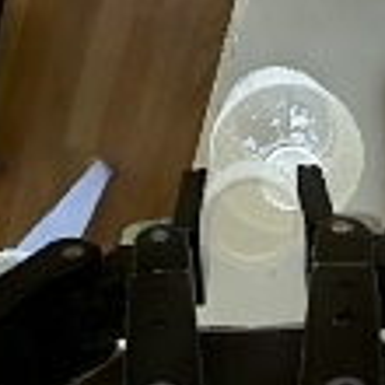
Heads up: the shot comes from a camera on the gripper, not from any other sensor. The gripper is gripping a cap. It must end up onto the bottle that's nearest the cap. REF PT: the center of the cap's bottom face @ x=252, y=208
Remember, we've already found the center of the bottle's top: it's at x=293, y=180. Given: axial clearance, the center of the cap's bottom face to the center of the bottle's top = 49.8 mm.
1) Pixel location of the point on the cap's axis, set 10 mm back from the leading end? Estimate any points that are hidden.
x=252, y=221
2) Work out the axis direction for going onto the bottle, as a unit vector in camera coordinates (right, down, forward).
[0.01, -0.19, 0.98]
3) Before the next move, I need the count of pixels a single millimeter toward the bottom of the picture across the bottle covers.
2.8
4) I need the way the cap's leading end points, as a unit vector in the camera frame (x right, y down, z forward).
[0.00, -0.26, 0.97]
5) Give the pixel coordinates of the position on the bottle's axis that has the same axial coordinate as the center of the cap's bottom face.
x=303, y=219
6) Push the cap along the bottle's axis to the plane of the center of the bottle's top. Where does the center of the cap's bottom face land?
x=252, y=171
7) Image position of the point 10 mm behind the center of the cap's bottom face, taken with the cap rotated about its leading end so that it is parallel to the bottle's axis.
x=252, y=218
